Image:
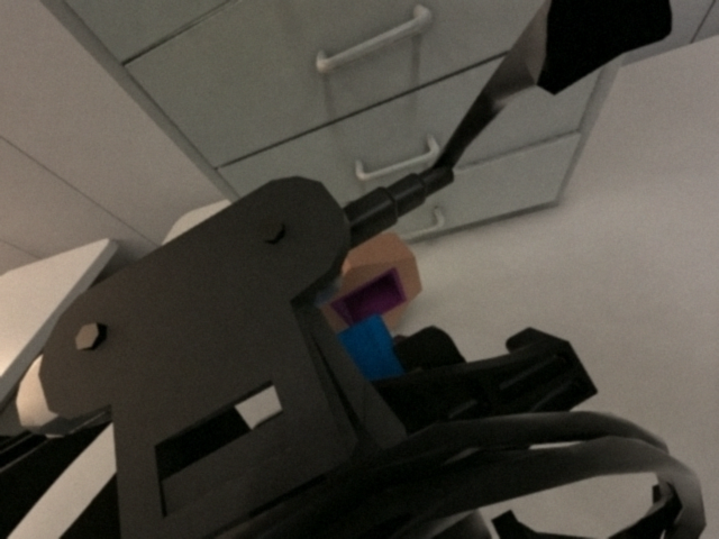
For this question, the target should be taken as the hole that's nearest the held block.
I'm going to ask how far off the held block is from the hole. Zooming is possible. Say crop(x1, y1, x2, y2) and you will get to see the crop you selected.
crop(180, 230, 400, 450)
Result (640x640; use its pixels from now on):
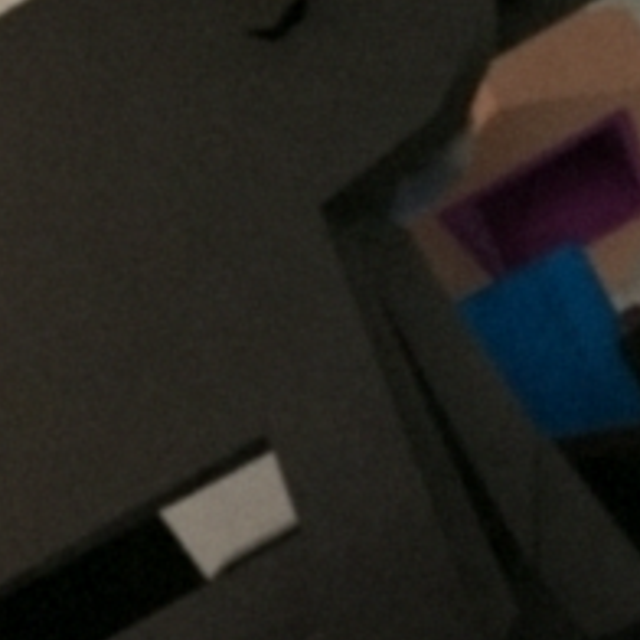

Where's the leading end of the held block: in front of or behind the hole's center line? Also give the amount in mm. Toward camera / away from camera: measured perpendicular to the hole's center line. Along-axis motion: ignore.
behind, 3.5 mm

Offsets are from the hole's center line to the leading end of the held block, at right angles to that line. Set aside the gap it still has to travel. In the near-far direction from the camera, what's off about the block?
It's too far from the camera.

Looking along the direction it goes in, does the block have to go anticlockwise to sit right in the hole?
Yes

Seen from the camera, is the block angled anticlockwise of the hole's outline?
No

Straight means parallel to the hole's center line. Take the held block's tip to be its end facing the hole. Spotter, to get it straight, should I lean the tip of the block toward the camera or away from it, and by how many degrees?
Away from the camera, 5°

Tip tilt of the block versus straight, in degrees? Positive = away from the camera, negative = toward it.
-5°

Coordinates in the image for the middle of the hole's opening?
[560, 209]

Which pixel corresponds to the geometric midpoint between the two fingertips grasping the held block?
[549, 393]

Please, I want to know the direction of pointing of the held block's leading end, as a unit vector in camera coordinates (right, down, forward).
[-0.40, -0.72, 0.57]

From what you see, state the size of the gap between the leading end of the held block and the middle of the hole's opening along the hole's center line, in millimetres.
19.3 mm

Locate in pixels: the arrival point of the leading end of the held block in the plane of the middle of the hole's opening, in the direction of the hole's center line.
[485, 255]

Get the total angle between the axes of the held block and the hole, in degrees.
5°
